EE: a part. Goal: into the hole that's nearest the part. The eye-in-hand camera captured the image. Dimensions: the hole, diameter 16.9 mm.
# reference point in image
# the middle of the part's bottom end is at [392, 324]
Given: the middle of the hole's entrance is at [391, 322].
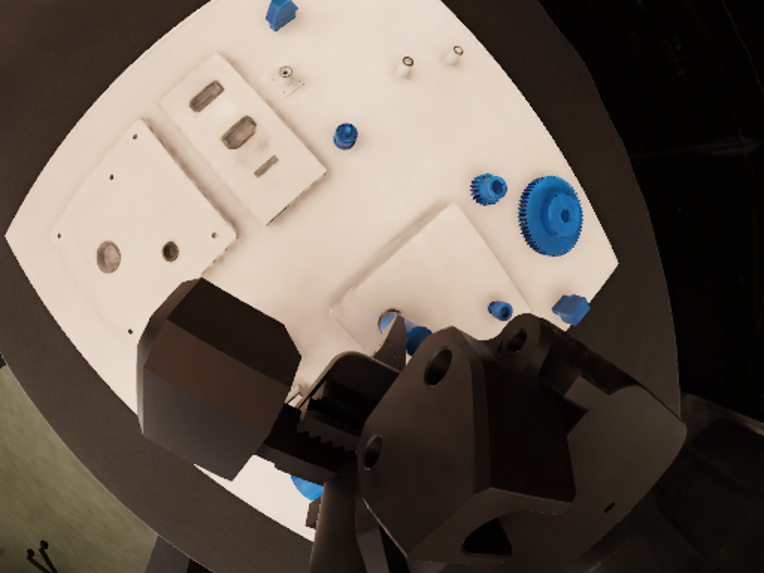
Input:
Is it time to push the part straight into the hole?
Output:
Not yet. Tilt the part's back end 2 degrees to the left and 5 degrees toward the bottom of the picture, pivoting on its leading end. Shift the part 0.0006 m toward the top of the picture. Then slide it straight in.

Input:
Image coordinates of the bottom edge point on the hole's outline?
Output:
[391, 336]

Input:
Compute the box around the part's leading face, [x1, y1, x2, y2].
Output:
[379, 311, 404, 336]

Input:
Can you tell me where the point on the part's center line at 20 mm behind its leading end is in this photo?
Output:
[401, 330]

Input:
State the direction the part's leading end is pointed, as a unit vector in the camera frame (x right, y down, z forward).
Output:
[-0.24, -0.07, 0.97]

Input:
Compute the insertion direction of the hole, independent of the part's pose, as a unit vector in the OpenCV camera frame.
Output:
[-0.21, -0.15, 0.97]

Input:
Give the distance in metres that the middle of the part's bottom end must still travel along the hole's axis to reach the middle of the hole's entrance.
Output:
Hard to tell at this size: probably 0.0000 to 0.0070 m. A closer look would settle it.

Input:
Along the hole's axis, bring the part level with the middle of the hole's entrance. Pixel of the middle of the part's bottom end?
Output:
[391, 323]

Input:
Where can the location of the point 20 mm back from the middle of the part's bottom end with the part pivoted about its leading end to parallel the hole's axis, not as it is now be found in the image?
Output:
[400, 333]

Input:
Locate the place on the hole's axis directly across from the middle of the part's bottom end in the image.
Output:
[392, 323]
